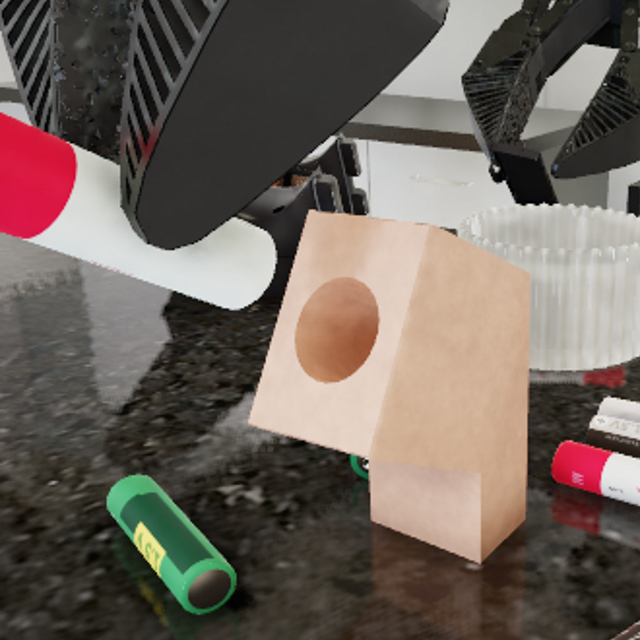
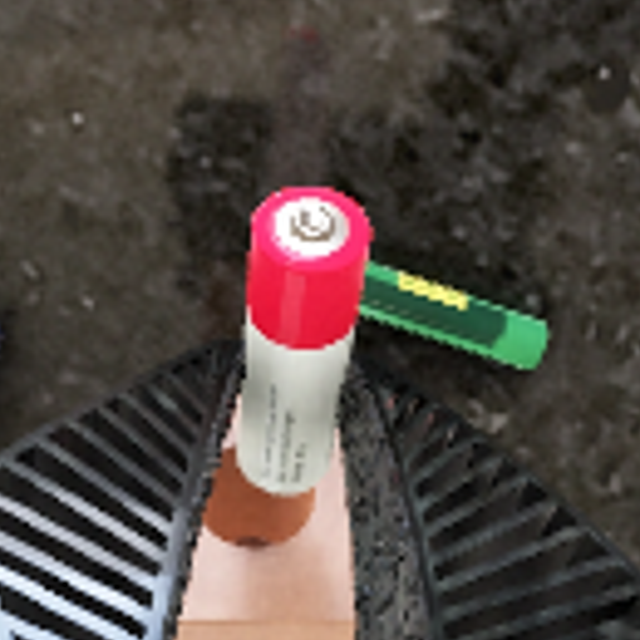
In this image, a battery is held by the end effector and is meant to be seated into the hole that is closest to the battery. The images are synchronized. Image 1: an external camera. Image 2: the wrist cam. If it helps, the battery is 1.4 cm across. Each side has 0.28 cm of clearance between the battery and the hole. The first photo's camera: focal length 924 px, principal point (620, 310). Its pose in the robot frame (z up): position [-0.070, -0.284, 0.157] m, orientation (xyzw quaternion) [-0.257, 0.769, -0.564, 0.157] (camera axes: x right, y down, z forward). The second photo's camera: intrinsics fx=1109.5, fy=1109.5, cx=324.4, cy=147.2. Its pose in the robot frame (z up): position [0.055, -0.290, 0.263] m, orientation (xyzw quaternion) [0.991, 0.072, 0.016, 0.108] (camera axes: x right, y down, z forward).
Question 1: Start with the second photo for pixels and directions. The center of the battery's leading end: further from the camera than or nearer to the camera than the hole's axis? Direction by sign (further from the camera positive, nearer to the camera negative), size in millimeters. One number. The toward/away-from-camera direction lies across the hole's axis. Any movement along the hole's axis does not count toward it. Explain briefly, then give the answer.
The second photo: leading end at (284, 453), hole at (254, 493)
The first photo: leading end at (245, 269), hole at (336, 329)
Let g be the gap along the axis, d the offset away from the second photo's camera, and s the offset to the right in the second photo
s ≈ 4.1 mm
In the second photo it looks 5.9 mm out along the axis: 0.53 g + 0.85 d - 0.02 s = 5.9
In the first photo it looks 16.5 mm out along the axis: 0.7 g + 0.01 d + 0.71 s = 16.5
Solving: g = 19.5 mm, d = -5.1 mm
Answer: -5.1

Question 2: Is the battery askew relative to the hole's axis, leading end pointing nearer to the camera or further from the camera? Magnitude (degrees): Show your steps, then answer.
If it were straight, the battery would be seen about 34° from end-on
It's seen about 32° from end-on
Its back end leans 34 - 32 = 2° nearer to the camera, so its leading end points further from the camera
Answer: Further, 2 degrees

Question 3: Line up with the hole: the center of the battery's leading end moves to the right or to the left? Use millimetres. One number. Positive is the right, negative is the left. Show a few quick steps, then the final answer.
Leading end at (284, 453), hole at (254, 493)
Gap along the axis ≈ 19.4 mm
Pushed straight in, it lands at (277, 524)
Its miss has a component of 25.4 px to the right
Scale that way ≈ 6.22 px/mm
Offset = 25.4 / 6.22 = 4.1 mm
Answer: -4.1
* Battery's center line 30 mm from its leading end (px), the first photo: (73, 201)
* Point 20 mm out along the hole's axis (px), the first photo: (248, 303)
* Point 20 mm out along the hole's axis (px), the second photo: (259, 419)
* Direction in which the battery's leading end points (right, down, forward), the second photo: [-0.09, 0.73, 0.68]
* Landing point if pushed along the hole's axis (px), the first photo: (329, 297)
